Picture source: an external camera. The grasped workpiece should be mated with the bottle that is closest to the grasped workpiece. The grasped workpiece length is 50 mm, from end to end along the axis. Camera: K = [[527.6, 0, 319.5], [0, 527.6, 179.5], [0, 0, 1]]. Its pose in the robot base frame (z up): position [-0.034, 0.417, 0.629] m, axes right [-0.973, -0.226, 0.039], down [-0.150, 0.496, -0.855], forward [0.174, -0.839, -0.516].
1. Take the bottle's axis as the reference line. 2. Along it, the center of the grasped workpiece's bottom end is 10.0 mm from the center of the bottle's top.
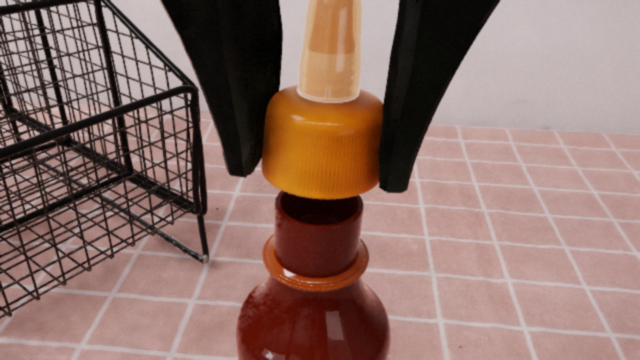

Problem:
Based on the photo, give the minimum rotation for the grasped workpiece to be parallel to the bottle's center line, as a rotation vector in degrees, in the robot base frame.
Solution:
[-4, 0, 0]
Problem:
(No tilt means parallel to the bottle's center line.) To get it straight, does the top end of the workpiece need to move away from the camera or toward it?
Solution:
Toward
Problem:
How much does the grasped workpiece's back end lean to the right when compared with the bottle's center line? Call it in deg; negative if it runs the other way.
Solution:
1
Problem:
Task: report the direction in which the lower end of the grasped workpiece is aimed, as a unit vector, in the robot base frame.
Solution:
[0.00, 0.06, -1.00]
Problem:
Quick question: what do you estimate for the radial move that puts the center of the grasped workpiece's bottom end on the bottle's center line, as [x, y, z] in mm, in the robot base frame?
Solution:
[0.3, 0.1, 0.0]
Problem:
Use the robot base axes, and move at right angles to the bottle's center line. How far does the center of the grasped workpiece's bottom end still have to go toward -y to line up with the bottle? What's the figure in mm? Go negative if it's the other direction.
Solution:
0
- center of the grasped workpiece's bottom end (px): (321, 170)
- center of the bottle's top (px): (319, 201)
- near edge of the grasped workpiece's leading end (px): (320, 200)
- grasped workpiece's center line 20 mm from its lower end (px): (325, 99)
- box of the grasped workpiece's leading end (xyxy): [261, 146, 381, 200]
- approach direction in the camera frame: [-0.04, 0.86, 0.52]
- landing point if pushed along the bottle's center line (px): (320, 201)
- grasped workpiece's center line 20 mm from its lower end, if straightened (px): (325, 101)
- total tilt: 4°
